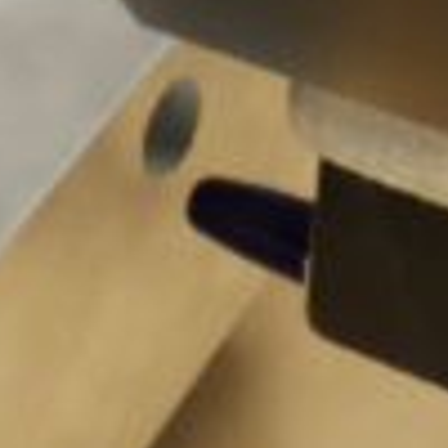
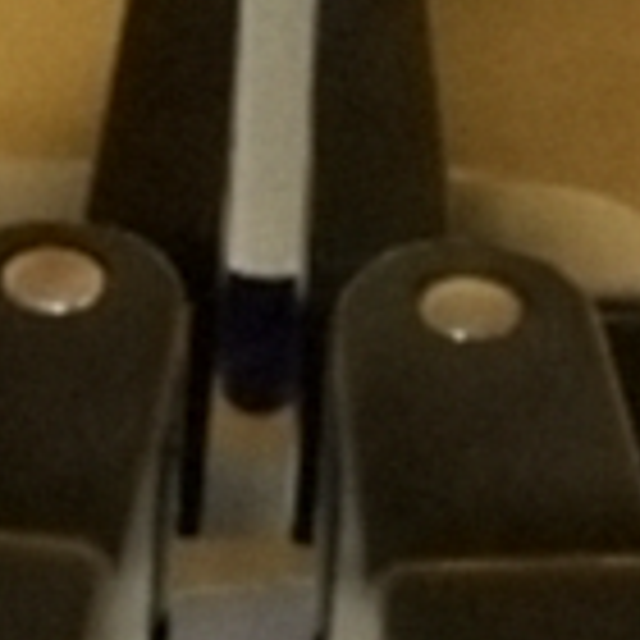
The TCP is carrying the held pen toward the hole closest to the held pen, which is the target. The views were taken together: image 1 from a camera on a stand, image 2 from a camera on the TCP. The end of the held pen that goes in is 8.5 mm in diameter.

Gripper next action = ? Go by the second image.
Move the held pen 2 mm left and 6 mm to the near side. Then push it straight in.
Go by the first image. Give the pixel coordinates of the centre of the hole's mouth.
(172, 128)
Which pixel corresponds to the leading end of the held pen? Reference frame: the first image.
(193, 198)
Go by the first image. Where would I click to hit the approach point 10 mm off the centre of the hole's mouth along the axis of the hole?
(259, 161)
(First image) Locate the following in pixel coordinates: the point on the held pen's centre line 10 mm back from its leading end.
(279, 232)
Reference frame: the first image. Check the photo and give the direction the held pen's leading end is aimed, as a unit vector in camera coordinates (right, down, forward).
[-0.88, -0.37, 0.28]
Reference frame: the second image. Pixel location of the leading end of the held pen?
(257, 403)
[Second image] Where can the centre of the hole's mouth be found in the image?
(225, 491)
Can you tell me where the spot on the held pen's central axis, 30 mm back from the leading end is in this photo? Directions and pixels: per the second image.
(280, 58)
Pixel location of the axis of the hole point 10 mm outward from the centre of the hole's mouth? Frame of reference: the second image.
(233, 387)
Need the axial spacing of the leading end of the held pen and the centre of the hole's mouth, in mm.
4 mm
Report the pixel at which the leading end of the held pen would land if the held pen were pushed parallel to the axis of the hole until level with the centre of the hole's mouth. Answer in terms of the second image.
(254, 440)
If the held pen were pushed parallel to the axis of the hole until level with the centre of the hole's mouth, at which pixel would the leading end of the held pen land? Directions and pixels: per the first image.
(163, 185)
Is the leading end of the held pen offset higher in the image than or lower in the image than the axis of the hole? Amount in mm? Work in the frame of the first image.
Lower, 6 mm
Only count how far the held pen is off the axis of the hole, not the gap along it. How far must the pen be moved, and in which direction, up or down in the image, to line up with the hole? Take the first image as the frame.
6 mm up
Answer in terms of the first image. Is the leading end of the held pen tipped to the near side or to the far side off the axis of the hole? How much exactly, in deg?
0°
